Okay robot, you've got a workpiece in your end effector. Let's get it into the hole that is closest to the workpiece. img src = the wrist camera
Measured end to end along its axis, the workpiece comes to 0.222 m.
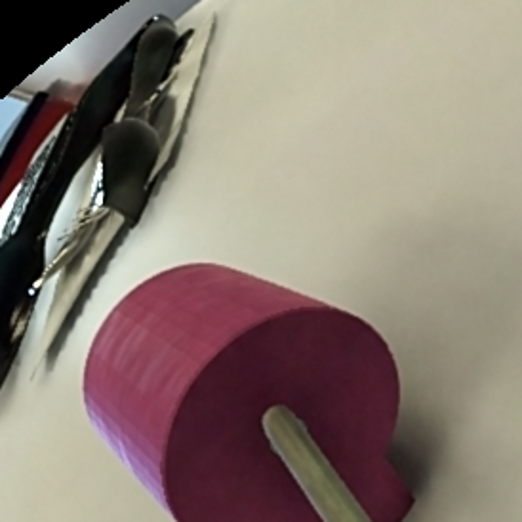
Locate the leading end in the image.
x=273, y=414

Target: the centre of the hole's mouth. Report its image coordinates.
x=288, y=436

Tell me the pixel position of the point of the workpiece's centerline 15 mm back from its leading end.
x=311, y=469

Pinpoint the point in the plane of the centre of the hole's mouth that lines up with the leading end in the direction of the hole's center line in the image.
x=266, y=409

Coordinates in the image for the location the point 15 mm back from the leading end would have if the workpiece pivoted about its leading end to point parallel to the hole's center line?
x=320, y=446

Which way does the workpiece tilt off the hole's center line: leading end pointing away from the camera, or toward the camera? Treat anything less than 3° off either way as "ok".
toward

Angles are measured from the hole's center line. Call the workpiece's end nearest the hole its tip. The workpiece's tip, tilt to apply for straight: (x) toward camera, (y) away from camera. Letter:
y

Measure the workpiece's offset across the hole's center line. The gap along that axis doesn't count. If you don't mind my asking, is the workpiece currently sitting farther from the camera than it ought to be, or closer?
closer

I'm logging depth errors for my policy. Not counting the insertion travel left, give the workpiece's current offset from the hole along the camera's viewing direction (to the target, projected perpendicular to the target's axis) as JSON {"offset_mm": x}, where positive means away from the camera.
{"offset_mm": -6}

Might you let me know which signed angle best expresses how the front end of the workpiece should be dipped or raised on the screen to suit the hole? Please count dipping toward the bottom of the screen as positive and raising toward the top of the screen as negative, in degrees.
+11.9°
